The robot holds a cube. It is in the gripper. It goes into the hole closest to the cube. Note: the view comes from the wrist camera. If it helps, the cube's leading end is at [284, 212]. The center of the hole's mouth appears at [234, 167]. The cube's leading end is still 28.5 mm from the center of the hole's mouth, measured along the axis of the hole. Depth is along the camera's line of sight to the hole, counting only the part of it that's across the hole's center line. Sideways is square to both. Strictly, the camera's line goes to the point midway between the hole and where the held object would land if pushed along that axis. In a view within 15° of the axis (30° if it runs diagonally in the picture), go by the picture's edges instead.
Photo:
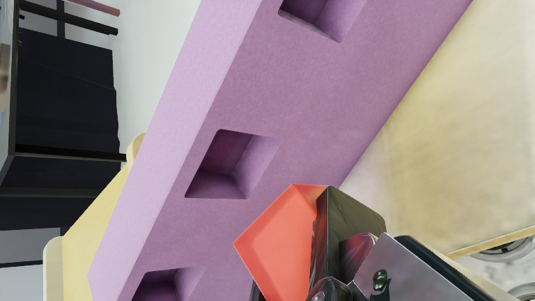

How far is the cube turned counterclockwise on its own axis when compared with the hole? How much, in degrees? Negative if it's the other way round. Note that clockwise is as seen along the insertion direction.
-9.6
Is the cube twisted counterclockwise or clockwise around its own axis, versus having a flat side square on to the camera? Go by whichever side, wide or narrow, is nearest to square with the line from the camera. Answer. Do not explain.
counterclockwise
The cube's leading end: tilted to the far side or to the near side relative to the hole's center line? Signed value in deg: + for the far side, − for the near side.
-13.0
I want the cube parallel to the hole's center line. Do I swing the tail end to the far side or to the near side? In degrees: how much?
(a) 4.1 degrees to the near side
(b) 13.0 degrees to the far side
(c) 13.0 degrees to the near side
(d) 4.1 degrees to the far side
c
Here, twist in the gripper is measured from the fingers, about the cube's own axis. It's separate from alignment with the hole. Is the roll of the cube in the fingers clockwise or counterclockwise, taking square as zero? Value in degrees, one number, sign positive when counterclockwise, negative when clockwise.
-10.5
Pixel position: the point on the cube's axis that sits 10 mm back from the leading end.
[301, 236]
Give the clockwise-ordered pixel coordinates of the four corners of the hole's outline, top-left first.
[218, 128], [283, 139], [247, 199], [183, 197]
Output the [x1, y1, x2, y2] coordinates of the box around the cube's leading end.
[230, 181, 332, 243]
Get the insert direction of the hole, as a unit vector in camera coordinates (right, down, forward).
[-0.48, -0.60, 0.63]
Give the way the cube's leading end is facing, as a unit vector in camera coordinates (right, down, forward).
[-0.54, -0.72, 0.45]
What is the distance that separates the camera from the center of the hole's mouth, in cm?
14.8 cm
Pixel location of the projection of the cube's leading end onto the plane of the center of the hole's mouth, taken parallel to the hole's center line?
[246, 159]
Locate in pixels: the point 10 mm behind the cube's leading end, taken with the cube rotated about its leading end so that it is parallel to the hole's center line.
[300, 234]
